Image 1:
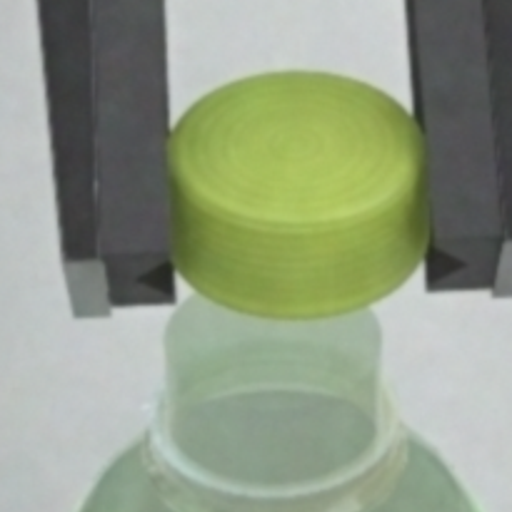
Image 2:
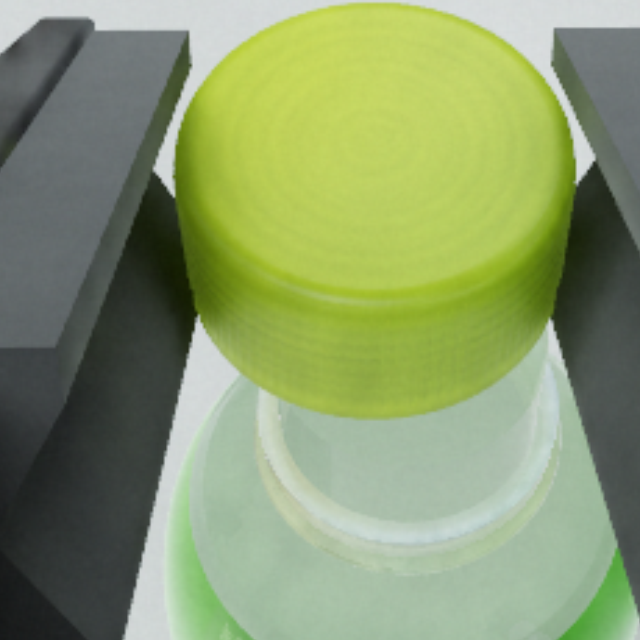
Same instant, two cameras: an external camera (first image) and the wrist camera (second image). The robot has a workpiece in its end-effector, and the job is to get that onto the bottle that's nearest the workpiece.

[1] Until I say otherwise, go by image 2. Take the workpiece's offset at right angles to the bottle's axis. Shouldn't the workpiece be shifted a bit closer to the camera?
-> No
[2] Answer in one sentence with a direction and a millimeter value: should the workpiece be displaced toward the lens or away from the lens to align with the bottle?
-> It should be displaced 2 mm away from the lens.
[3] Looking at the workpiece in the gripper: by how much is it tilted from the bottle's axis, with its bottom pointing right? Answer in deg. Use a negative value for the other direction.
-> -0.4
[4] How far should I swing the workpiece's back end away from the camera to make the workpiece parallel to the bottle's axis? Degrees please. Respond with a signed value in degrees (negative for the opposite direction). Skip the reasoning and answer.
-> -3.3
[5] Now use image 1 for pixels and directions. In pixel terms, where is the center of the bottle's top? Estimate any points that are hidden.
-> x=272, y=337
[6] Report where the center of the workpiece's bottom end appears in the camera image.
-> x=297, y=231
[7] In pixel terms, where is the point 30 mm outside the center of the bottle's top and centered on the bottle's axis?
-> x=268, y=128
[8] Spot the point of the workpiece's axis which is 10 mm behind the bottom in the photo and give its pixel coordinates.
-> x=295, y=164
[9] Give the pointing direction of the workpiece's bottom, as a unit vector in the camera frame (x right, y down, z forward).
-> [0.01, 0.81, 0.59]
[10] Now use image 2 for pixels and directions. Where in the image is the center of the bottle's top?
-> x=409, y=341
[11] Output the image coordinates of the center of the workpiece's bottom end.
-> x=374, y=261
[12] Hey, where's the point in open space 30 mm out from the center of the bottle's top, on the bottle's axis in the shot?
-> x=415, y=101
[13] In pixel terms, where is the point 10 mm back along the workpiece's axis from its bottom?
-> x=374, y=171
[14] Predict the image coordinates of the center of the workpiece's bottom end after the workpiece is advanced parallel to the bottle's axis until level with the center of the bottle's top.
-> x=376, y=357
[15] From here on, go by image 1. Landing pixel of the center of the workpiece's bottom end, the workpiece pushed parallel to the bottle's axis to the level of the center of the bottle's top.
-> x=298, y=327
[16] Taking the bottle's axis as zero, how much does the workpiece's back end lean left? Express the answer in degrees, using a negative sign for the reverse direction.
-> 0.3
